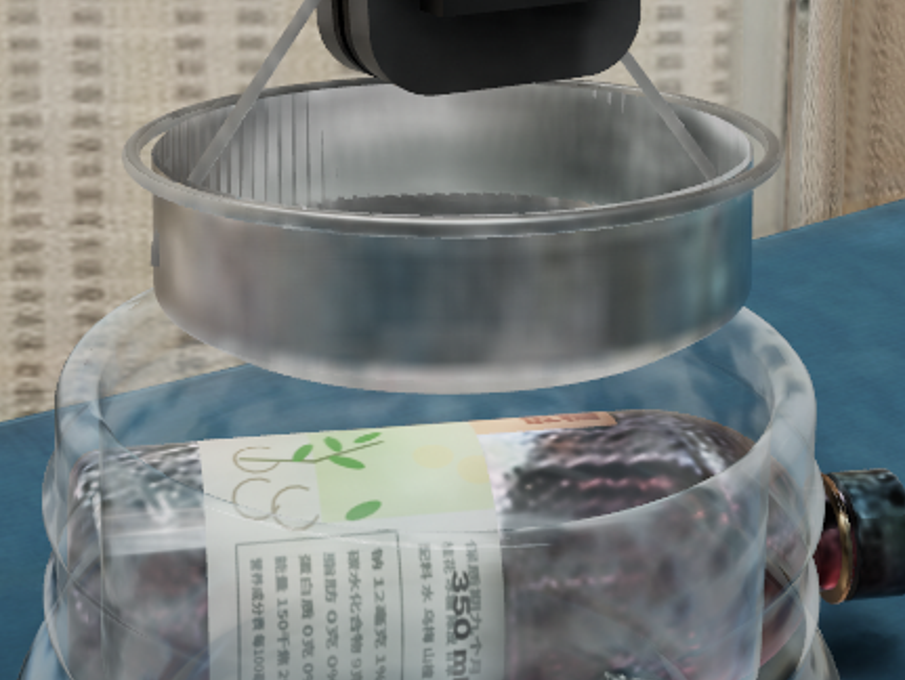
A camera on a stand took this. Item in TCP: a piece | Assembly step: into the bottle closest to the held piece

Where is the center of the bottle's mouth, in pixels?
(438, 357)

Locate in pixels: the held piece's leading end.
(453, 305)

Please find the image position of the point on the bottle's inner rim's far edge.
(441, 241)

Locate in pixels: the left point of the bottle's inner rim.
(98, 352)

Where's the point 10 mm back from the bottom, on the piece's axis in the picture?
(453, 180)

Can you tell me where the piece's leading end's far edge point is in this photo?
(454, 229)

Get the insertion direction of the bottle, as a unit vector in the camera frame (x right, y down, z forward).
[-0.02, 0.99, 0.15]

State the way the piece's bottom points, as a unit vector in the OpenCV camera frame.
[0.00, 1.00, 0.08]

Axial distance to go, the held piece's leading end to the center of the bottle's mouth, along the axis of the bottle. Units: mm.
4.5 mm

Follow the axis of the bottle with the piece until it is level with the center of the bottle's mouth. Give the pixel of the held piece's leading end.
(452, 359)

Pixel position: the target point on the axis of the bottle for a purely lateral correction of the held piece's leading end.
(439, 303)

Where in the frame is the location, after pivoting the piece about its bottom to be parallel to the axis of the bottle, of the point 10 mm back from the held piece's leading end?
(456, 183)

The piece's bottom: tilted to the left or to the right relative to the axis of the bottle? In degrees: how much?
Right, 1 degree

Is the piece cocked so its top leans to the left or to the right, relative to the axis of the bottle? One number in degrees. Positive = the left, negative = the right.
+1

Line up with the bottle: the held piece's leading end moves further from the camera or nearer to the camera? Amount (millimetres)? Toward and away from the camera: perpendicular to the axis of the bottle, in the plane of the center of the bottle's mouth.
Further, 0.4 mm

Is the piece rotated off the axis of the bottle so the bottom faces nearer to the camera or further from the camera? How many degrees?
Nearer, 4 degrees

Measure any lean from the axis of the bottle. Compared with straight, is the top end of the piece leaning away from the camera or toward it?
Away
